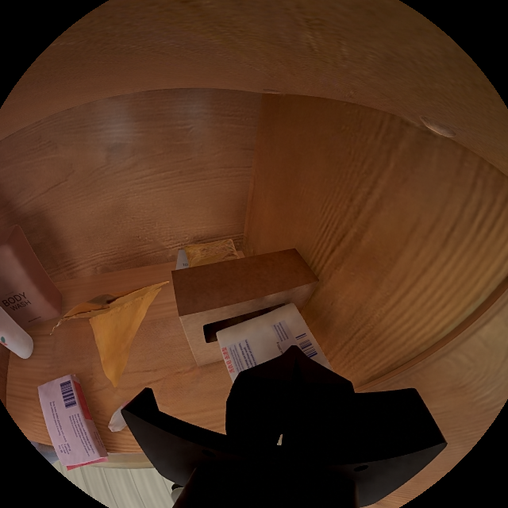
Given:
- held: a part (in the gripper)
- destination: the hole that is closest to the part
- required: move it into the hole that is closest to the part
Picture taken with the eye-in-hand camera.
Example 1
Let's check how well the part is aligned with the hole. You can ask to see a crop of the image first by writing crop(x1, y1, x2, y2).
crop(160, 190, 350, 380)
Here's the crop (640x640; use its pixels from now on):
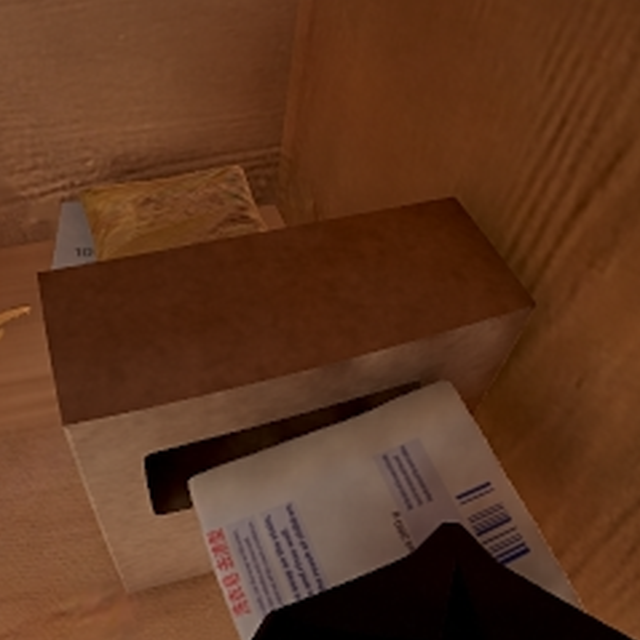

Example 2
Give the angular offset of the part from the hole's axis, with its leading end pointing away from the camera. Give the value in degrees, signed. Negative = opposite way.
2

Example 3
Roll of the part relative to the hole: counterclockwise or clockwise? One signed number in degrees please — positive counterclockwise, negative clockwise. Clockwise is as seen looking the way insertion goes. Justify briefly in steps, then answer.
Across its leading end, its midline runs from (202, 500) to (440, 406)
Matched to the hole, that would run from (198, 488) to (435, 420)
So it's rolled about 13° counterclockwise
Answer: 13

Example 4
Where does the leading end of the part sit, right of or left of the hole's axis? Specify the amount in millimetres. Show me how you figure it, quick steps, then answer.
Leading end at (323, 455), hole at (284, 453)
Gap along the axis ≈ 2.9 mm
Pushed straight in, it lands at (319, 446)
Its miss has a component of 35.4 px right
Scale that way ≈ 3.74 px/mm
Offset = 35.4 / 3.74 = 9.5 mm
Answer: Right, 9.5 mm
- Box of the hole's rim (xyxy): [141, 377, 424, 518]
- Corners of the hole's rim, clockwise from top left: (141, 453), (424, 377), (391, 449), (153, 518)
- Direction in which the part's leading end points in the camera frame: [-0.37, -0.64, 0.68]
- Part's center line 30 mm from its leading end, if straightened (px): (369, 552)
